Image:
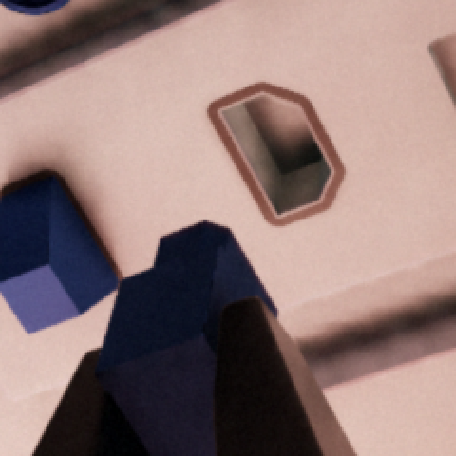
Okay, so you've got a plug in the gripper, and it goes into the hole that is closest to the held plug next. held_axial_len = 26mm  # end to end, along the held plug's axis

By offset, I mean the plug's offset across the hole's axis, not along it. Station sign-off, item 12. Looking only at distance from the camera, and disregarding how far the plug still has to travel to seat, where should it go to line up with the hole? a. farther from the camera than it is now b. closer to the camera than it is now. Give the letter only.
a
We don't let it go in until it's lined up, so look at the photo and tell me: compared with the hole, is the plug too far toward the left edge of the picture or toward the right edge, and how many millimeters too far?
Toward the left edge, 5 mm
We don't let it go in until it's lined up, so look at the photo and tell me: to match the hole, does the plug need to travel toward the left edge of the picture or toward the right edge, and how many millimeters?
Toward the right edge, 5 mm
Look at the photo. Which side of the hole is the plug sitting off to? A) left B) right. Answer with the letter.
A
